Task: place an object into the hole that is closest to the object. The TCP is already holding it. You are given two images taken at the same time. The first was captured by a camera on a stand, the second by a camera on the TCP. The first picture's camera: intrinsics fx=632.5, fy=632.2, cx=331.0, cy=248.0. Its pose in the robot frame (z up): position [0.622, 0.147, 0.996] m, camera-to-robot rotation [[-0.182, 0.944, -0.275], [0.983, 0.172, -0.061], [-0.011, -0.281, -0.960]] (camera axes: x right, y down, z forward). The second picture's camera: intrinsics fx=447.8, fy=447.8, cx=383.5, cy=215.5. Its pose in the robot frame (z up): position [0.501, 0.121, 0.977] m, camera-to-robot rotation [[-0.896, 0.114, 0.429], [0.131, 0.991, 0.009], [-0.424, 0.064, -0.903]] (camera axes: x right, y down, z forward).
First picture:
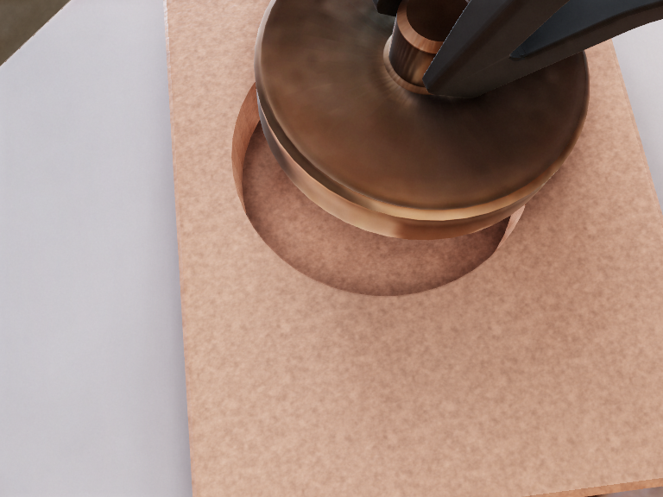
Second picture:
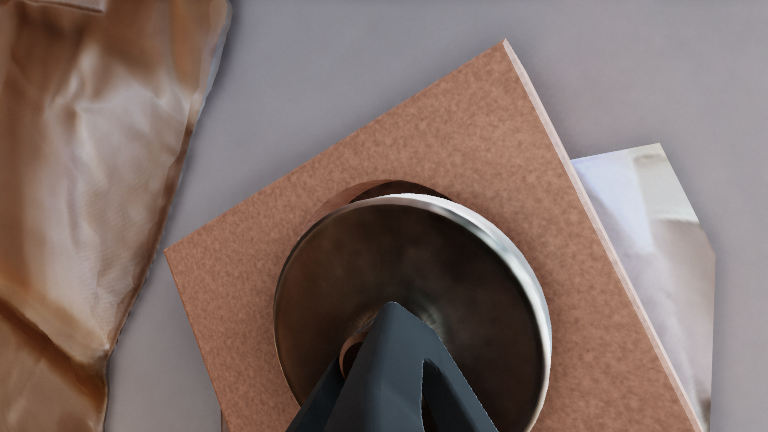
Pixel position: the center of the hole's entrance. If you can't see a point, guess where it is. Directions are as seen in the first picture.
(382, 148)

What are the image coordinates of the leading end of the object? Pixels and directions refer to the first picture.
(412, 95)

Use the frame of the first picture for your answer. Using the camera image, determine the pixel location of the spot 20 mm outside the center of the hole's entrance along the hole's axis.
(388, 105)

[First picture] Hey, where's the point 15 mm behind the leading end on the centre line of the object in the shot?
(425, 55)

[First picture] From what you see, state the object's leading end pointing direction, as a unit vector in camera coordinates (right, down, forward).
[-0.05, 0.31, 0.95]

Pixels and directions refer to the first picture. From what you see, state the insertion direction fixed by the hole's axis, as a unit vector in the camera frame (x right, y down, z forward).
[0.01, 0.28, 0.96]

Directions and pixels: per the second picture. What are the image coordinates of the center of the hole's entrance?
(387, 300)

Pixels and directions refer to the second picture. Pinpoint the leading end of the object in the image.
(411, 324)

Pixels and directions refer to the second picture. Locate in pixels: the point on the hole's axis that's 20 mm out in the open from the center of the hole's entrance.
(353, 320)

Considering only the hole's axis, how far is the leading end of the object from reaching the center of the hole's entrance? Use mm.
8 mm

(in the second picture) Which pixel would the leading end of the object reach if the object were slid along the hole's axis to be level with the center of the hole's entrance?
(421, 316)

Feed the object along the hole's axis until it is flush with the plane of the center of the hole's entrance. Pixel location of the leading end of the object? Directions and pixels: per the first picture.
(409, 113)

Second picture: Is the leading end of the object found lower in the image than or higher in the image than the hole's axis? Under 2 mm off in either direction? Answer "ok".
Lower

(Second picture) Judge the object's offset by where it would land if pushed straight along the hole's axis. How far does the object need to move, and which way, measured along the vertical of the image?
3 mm toward the top

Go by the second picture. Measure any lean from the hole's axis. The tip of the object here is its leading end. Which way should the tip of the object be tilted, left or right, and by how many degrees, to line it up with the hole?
Right, 3 degrees

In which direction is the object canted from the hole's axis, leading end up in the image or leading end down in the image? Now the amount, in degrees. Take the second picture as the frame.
3 degrees up

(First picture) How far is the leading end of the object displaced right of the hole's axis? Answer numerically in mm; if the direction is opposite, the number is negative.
5

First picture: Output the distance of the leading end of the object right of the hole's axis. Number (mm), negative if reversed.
5
